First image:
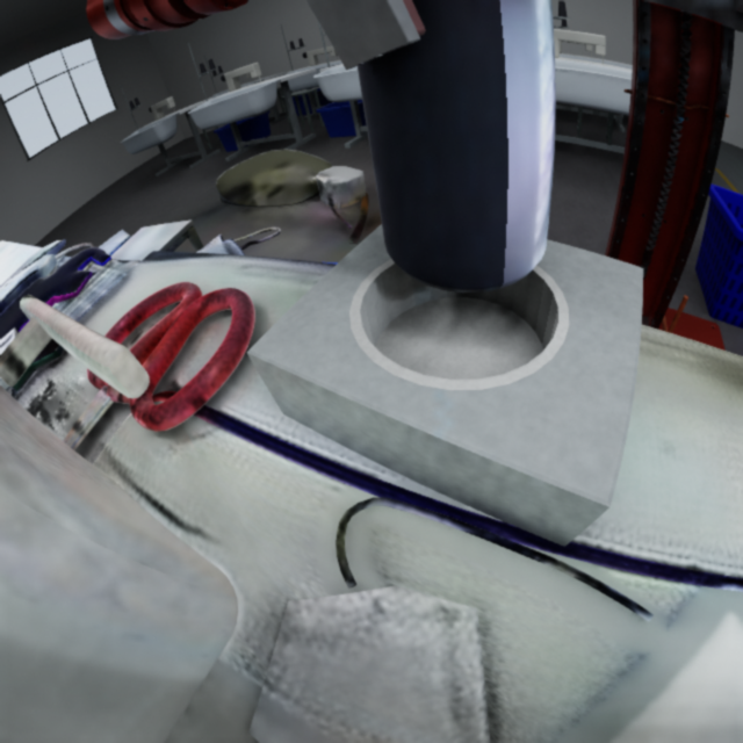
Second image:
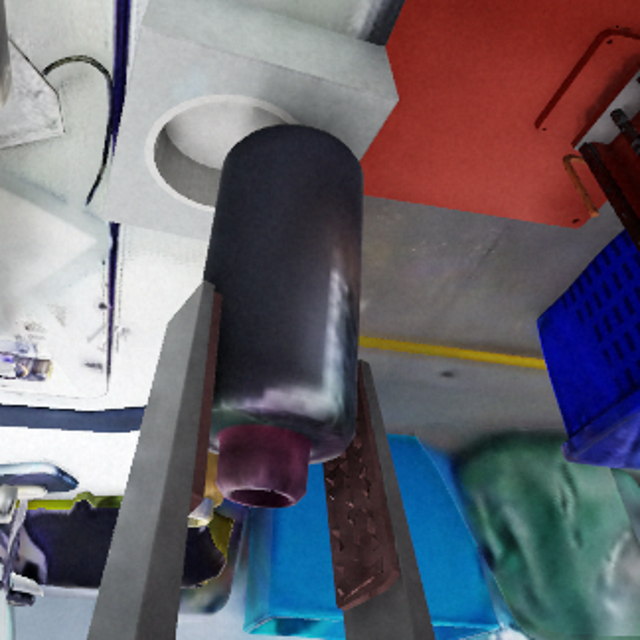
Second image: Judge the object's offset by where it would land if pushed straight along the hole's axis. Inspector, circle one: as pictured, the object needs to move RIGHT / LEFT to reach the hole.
Left
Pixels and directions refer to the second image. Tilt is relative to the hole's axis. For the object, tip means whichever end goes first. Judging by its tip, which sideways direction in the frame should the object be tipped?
Left
